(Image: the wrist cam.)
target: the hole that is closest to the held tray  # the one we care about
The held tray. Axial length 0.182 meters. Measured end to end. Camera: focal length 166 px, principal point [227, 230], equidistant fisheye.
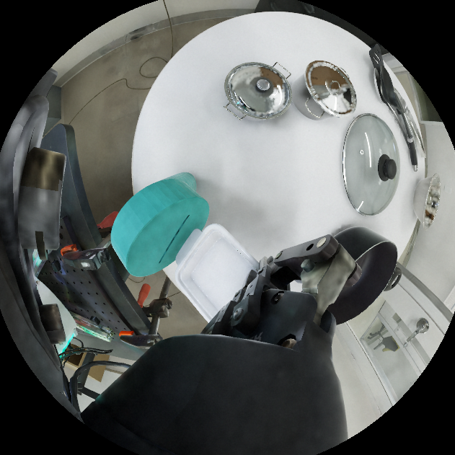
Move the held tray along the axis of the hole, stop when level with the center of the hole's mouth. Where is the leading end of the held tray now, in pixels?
[181, 239]

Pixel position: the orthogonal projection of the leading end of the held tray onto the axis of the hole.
[175, 245]

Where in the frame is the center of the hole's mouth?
[171, 241]

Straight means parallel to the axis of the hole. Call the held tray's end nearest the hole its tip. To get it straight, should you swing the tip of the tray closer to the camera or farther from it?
closer

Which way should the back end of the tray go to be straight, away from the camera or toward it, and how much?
Away from the camera, 7 degrees.

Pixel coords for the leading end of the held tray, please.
[184, 243]

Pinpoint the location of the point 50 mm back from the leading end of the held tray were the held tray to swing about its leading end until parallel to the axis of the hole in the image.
[212, 272]

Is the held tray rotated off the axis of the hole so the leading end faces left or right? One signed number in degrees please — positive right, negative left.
5

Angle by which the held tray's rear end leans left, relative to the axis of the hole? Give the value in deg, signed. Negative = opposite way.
5

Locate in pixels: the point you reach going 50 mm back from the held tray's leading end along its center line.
[209, 273]

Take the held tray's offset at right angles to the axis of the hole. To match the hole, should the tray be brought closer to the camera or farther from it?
Closer
